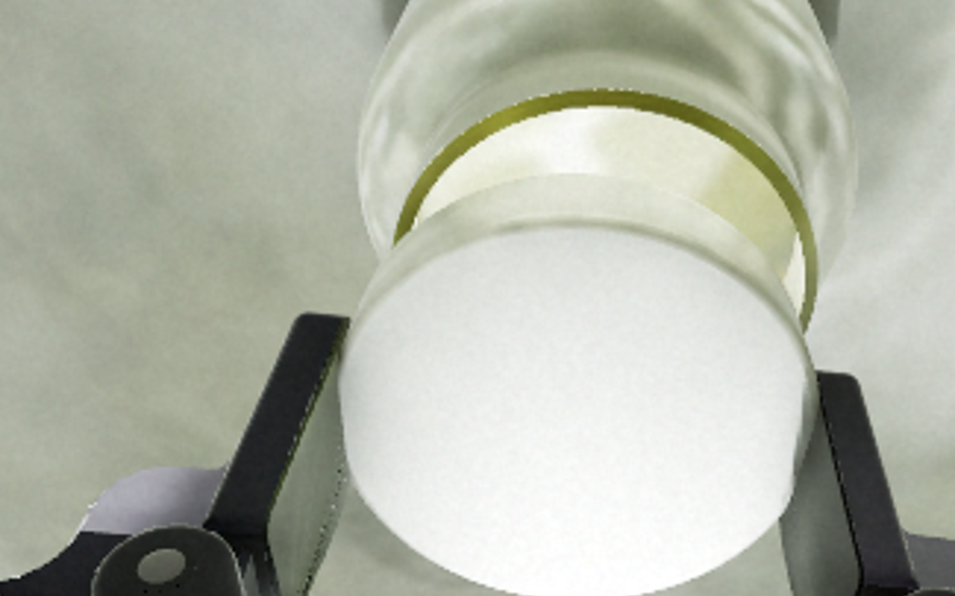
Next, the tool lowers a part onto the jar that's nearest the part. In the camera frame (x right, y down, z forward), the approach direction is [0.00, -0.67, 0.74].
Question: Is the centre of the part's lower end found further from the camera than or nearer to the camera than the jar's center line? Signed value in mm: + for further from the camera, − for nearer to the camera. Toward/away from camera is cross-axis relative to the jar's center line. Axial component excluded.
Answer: 10.9
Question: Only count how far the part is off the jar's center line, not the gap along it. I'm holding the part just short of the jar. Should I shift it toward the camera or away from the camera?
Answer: I should shift it toward the camera.
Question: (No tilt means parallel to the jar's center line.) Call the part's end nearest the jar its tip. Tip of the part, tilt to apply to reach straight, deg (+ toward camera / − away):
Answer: 4°
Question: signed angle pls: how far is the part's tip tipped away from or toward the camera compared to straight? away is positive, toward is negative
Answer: +4°
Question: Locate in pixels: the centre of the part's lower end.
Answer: x=579, y=385
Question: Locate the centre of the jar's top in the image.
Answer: x=604, y=301
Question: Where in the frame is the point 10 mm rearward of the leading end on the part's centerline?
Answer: x=578, y=429
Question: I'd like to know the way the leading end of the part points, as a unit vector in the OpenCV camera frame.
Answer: [-0.01, -0.61, 0.79]
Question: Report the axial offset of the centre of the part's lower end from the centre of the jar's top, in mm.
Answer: 5.6
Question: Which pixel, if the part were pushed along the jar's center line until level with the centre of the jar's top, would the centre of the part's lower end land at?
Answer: x=581, y=361
